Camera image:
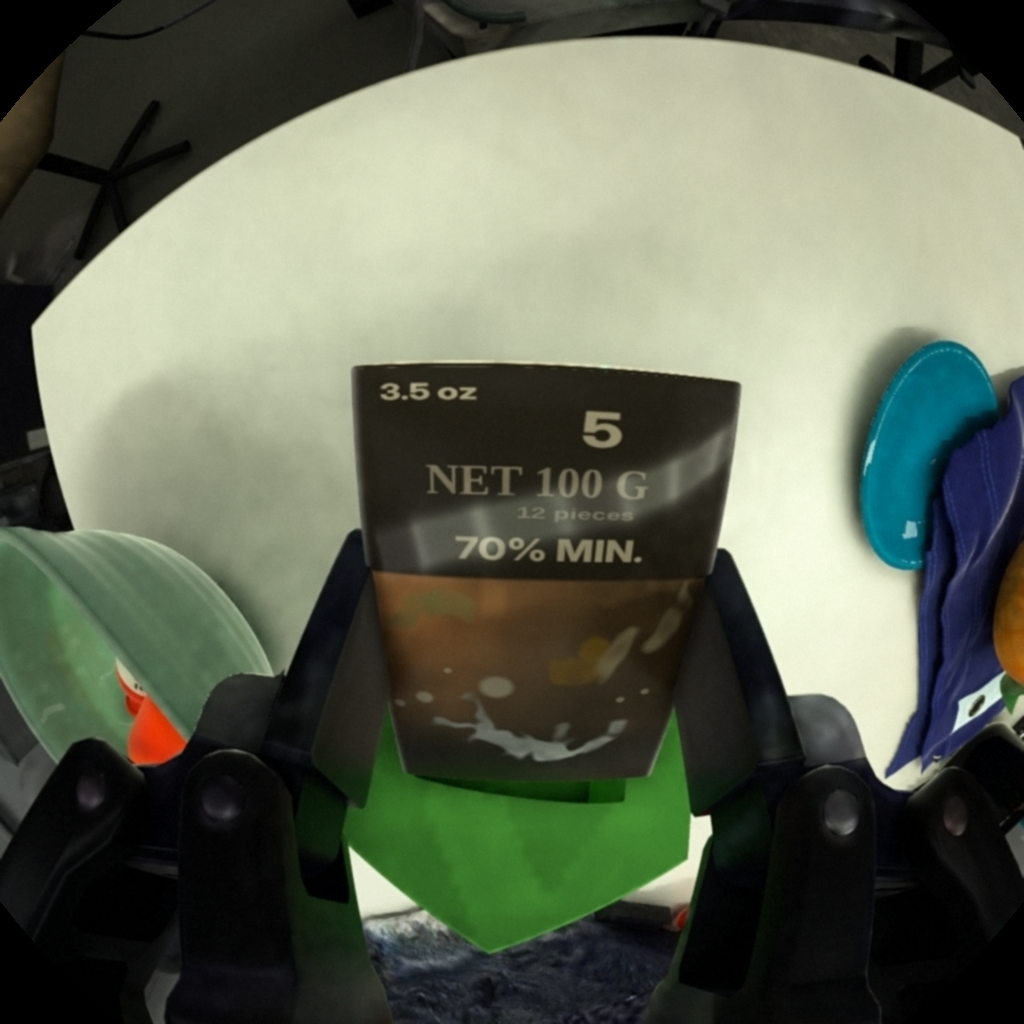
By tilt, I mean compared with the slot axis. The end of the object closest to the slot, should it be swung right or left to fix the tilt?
It should be swung left.
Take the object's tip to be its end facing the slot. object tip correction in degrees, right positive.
-5
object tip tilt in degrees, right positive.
5
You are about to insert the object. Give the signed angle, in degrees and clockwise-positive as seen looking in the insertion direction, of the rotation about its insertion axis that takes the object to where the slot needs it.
+5°
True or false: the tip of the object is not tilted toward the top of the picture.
True
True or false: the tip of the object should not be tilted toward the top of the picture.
False
